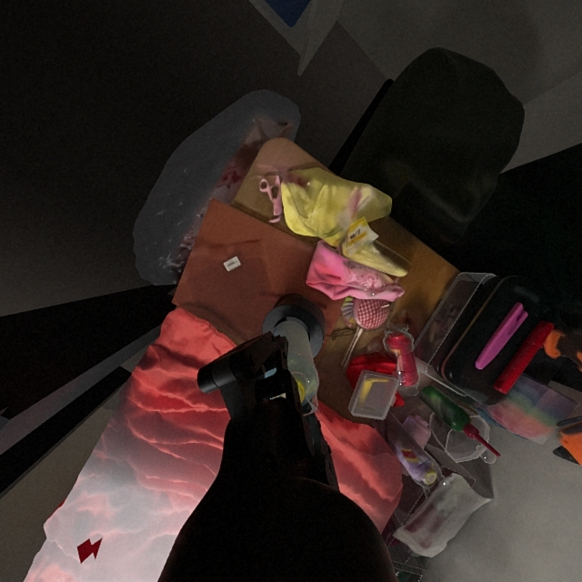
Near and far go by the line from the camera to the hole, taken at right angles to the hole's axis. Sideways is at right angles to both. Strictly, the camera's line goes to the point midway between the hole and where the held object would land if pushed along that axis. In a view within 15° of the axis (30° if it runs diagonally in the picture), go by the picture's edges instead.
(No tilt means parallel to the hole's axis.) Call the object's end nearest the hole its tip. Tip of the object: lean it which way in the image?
Right

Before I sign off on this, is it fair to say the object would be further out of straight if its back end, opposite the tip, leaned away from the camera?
No
